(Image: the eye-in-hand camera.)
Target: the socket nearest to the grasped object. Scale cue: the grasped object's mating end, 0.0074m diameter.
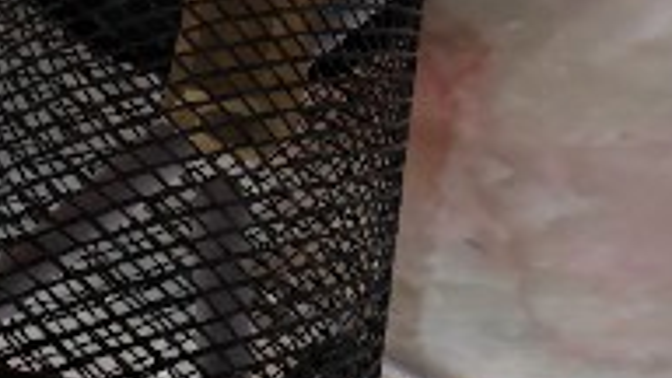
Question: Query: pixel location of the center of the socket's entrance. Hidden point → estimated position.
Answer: (227,127)

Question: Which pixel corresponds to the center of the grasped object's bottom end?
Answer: (218,179)

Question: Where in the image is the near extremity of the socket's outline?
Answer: (230,110)

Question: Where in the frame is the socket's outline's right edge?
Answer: (258,134)

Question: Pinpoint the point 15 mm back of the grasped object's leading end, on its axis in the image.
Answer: (222,291)

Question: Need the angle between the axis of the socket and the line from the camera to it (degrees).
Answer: 60 deg

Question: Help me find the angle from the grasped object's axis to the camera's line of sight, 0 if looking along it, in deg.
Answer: 77 deg

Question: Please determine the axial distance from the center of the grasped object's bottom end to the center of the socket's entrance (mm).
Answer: 7 mm

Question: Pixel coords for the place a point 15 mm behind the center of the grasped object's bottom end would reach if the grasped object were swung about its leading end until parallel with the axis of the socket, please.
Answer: (197,282)

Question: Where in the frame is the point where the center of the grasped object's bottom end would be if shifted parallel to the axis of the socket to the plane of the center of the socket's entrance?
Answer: (228,134)

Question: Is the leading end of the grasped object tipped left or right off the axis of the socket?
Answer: left

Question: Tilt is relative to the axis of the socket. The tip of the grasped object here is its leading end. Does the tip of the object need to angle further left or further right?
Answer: Further right

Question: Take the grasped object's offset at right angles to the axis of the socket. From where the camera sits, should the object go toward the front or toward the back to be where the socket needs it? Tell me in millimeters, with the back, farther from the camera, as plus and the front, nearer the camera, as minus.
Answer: -2 mm

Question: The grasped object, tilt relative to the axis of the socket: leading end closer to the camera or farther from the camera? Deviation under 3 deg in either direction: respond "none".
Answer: closer

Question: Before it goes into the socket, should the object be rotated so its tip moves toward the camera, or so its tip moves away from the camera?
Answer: It should be rotated so its tip moves away from the camera.
